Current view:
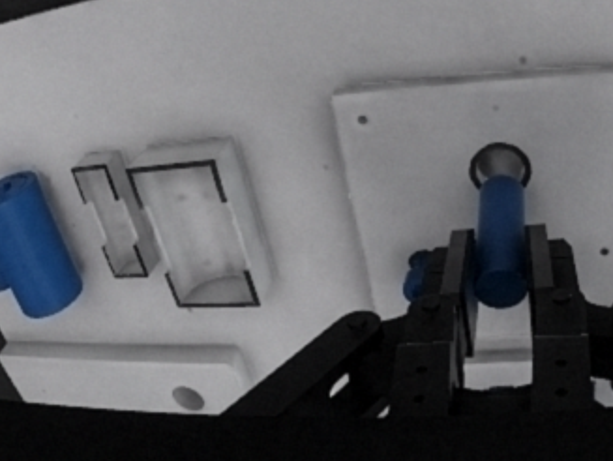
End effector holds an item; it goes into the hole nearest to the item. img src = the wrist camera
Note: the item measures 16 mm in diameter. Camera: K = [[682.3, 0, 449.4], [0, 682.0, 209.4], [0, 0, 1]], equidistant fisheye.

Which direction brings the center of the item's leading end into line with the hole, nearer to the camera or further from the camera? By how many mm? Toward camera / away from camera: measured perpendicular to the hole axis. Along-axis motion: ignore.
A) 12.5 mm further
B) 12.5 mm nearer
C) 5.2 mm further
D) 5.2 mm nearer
D

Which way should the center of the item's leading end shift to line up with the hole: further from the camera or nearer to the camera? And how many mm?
Nearer, 5.2 mm

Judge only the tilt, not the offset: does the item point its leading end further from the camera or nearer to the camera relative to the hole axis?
Nearer

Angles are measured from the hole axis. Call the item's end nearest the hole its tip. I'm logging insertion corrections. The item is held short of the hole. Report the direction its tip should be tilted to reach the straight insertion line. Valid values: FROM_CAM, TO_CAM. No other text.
FROM_CAM

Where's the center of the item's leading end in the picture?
(502, 193)

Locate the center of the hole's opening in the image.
(500, 170)

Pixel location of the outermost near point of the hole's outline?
(500, 148)

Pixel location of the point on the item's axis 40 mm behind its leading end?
(500, 268)

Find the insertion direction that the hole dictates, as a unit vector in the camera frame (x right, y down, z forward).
[0.07, -0.51, 0.86]

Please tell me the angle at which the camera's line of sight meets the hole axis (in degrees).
28°

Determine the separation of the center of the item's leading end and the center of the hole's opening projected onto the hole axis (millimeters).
7.2 mm

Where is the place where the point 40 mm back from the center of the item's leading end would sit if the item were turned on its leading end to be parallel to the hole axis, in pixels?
(501, 260)

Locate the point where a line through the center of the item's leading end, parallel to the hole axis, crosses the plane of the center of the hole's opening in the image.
(502, 183)
